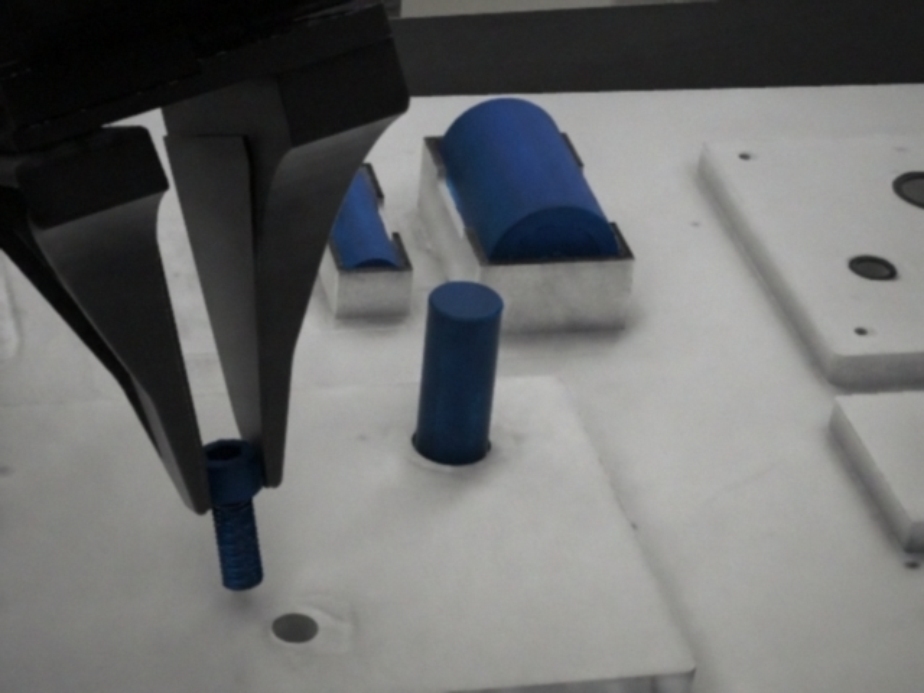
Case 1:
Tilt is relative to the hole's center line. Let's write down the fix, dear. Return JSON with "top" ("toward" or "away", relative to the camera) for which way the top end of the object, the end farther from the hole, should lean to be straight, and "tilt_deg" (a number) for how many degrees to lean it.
{"top": "toward", "tilt_deg": 9}
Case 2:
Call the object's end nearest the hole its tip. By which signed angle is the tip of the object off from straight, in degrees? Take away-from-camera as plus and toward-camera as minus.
-9°
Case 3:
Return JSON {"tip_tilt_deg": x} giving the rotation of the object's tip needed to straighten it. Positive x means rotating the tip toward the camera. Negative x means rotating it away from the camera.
{"tip_tilt_deg": -9}
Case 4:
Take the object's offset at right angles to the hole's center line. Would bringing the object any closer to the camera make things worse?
No
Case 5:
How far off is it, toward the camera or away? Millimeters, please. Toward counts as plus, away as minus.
-7.7 mm
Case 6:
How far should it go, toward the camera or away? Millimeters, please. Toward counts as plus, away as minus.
+7.7 mm
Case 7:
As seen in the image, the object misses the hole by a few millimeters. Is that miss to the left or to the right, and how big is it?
To the left, 10.5 mm
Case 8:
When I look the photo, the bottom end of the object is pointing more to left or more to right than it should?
right
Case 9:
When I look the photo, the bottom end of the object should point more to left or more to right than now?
left
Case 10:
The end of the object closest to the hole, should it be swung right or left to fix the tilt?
It should be swung left.
